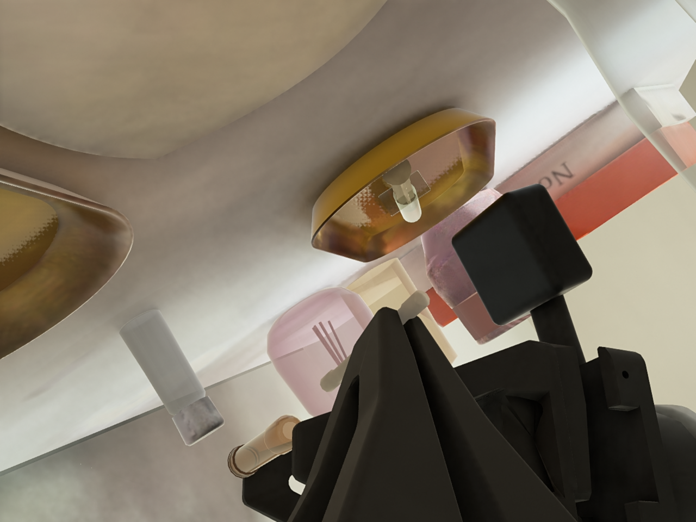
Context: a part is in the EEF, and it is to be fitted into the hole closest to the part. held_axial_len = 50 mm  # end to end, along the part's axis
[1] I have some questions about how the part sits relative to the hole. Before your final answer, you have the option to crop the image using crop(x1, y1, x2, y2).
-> crop(270, 360, 380, 470)
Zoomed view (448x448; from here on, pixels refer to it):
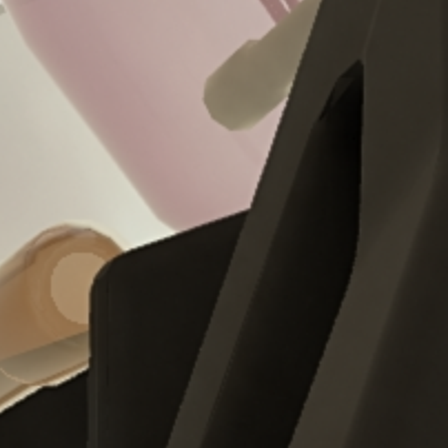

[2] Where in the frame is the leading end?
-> [233, 99]

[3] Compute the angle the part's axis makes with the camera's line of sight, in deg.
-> 29

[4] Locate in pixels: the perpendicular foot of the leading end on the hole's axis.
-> [214, 175]

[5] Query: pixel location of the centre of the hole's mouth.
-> [83, 288]

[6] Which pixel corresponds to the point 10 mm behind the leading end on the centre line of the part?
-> [296, 42]

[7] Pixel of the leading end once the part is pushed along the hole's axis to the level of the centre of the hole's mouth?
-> [102, 217]

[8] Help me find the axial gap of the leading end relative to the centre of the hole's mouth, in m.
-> 0.0246

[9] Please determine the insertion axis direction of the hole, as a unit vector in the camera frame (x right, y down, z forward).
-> [-0.38, 0.45, 0.81]

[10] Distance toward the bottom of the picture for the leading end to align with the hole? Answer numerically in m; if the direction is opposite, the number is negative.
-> 0.0049

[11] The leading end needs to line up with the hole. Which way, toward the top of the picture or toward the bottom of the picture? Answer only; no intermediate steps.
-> Down

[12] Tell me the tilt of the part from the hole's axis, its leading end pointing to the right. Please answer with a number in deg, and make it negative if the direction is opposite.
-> 0

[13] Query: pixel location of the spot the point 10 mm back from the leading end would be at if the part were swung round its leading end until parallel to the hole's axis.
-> [295, 43]
